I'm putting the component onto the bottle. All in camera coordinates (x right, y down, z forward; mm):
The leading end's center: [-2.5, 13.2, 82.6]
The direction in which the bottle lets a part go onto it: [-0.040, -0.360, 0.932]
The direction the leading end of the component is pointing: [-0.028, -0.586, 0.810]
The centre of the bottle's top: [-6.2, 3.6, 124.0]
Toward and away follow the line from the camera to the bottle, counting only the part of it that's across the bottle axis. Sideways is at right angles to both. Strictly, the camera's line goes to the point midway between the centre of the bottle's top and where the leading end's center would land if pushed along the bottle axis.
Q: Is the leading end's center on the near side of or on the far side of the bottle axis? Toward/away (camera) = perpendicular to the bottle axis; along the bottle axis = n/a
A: near side

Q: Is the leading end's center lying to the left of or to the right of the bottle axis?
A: right

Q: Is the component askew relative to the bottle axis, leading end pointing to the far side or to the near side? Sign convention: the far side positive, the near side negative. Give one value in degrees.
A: -15
